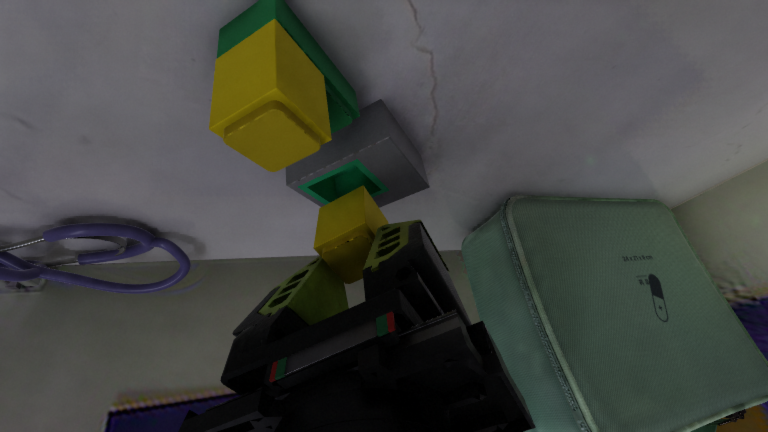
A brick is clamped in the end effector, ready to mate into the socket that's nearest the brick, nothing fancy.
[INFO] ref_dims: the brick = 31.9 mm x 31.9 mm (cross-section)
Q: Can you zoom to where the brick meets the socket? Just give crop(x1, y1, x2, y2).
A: crop(260, 140, 430, 310)
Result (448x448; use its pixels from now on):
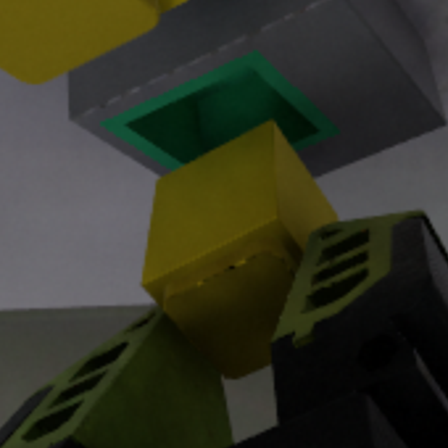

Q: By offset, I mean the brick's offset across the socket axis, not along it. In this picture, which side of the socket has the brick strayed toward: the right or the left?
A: It has strayed toward the right.

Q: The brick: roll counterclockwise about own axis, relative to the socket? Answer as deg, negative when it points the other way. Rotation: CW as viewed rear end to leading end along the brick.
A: -2

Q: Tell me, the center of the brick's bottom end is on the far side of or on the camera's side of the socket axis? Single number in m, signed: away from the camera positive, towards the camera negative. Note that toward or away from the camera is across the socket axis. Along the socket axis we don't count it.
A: 0.001

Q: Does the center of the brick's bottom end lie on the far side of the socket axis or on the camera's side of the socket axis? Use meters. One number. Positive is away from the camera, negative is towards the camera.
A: 0.001

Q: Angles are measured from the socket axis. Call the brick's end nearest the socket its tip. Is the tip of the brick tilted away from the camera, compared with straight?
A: Yes

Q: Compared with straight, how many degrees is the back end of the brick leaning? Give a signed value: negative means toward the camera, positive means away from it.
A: -28°

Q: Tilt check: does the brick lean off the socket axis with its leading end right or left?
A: Right

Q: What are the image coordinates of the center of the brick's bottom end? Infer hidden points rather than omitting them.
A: (249, 198)

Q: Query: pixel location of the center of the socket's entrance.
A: (226, 128)

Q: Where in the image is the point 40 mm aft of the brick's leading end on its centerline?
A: (250, 308)

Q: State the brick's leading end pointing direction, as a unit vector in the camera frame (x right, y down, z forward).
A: [-0.08, -0.56, 0.82]

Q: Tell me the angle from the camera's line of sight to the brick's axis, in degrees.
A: 34°

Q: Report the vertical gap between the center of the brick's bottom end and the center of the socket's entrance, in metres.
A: 0.020 m
